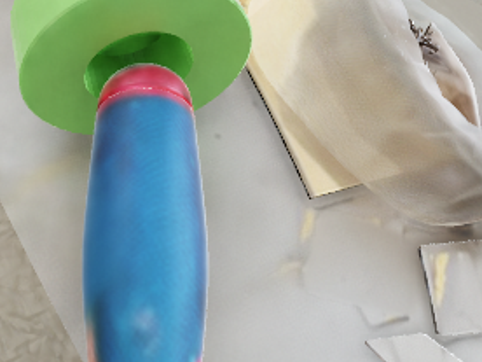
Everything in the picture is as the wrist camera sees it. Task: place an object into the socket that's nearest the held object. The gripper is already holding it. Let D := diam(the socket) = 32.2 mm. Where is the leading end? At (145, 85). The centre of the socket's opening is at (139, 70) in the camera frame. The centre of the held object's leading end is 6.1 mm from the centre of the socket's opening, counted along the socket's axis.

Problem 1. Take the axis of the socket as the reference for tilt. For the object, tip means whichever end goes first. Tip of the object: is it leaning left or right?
Right.
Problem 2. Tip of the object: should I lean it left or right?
Left.
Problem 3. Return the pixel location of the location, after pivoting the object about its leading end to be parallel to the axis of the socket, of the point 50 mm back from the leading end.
(195, 247)
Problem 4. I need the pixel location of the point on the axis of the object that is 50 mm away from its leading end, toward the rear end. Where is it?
(144, 248)
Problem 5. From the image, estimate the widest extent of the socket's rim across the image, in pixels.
112 px
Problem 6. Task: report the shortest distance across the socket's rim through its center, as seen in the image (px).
67 px
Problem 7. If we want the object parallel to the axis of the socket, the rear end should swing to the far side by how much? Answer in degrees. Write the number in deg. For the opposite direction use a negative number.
7
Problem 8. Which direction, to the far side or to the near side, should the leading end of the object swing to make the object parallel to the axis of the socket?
near side
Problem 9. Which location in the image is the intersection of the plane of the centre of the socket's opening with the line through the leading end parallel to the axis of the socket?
(139, 70)
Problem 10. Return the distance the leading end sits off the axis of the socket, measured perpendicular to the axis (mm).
0.1 mm
